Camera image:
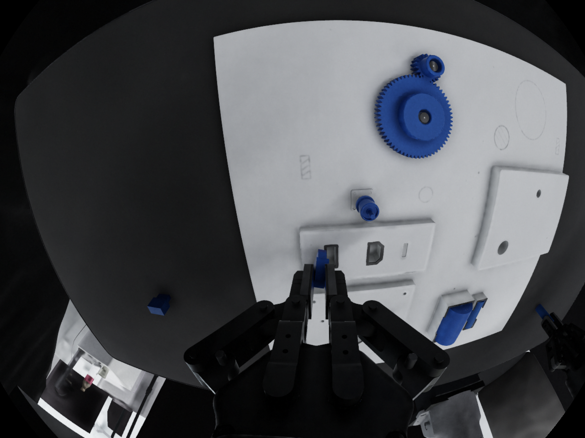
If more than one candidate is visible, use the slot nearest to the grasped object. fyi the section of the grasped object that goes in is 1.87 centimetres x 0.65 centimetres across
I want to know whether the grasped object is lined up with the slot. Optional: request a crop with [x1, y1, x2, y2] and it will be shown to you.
[270, 200, 370, 300]
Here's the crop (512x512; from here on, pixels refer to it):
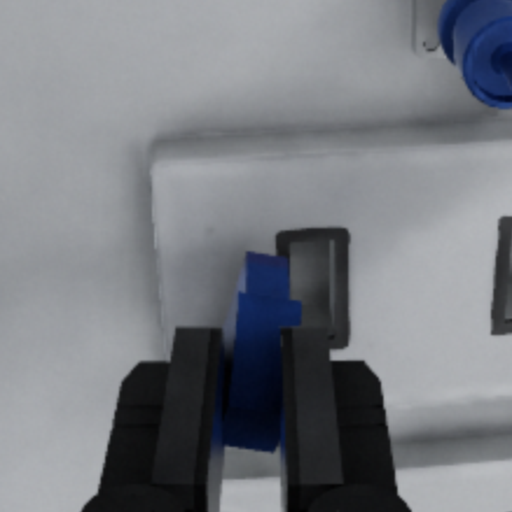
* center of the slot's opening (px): [313, 292]
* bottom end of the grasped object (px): [254, 293]
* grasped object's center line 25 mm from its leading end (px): [252, 423]
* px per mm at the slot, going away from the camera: 5.1
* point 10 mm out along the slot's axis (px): [318, 327]
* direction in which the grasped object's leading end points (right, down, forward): [0.09, -0.63, 0.77]
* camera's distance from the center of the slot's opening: 19.2 cm
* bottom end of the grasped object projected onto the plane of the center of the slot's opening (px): [253, 276]
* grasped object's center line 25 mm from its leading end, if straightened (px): [261, 391]
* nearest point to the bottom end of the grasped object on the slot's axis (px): [315, 309]
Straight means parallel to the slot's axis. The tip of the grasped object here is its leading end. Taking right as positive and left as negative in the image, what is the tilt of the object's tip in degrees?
4.3°
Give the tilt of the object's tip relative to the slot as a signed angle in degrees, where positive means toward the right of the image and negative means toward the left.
+4.3°
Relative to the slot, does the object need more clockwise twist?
No.
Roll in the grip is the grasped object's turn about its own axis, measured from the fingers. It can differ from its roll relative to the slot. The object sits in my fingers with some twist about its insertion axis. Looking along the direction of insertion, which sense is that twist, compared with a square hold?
Clockwise
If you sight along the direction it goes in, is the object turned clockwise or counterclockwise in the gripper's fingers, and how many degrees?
Clockwise, 13.3 degrees
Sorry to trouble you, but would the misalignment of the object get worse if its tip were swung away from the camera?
No
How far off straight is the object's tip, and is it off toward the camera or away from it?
14.5°, toward the camera
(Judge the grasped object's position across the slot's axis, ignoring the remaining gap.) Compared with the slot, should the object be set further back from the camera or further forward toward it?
Further back
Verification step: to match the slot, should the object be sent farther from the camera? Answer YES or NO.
YES
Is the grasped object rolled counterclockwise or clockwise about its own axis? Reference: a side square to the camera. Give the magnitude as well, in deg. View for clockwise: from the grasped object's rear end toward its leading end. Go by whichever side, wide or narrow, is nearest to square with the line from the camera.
clockwise, 12.0°
